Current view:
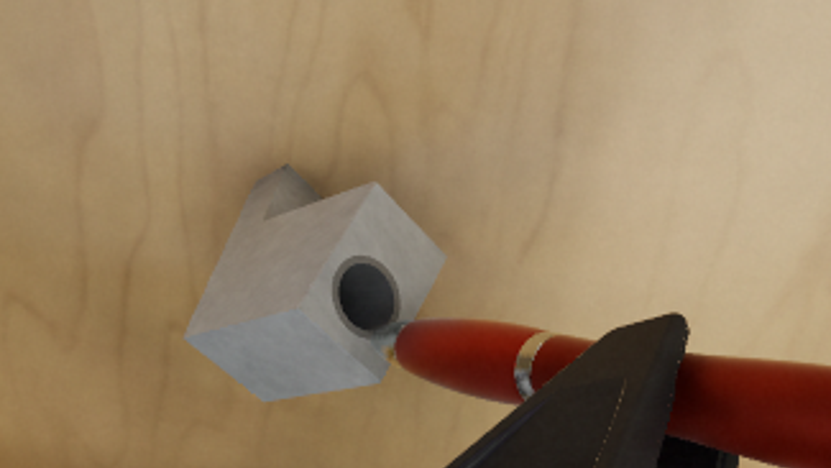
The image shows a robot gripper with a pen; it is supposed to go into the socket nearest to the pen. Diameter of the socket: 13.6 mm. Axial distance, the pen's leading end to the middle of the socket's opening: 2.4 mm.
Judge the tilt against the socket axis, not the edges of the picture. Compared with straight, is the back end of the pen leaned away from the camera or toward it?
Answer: Toward the camera
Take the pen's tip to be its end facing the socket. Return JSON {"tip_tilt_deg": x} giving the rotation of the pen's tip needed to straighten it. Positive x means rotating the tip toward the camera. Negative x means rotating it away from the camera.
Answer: {"tip_tilt_deg": 13}
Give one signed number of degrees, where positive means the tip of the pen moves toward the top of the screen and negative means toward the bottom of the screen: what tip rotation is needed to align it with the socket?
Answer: -10
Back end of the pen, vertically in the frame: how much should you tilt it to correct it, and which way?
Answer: 10°, up
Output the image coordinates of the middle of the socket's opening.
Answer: [367, 297]
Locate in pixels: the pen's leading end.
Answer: [378, 339]
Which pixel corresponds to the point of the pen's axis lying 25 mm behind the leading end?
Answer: [448, 352]
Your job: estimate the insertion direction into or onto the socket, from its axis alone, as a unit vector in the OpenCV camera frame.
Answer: [-0.77, 0.12, 0.63]
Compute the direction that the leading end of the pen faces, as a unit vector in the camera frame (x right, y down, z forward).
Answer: [-0.65, -0.11, 0.76]
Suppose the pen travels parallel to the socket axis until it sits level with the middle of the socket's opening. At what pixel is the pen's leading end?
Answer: [370, 341]
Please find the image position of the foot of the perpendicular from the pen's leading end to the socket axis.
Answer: [374, 295]
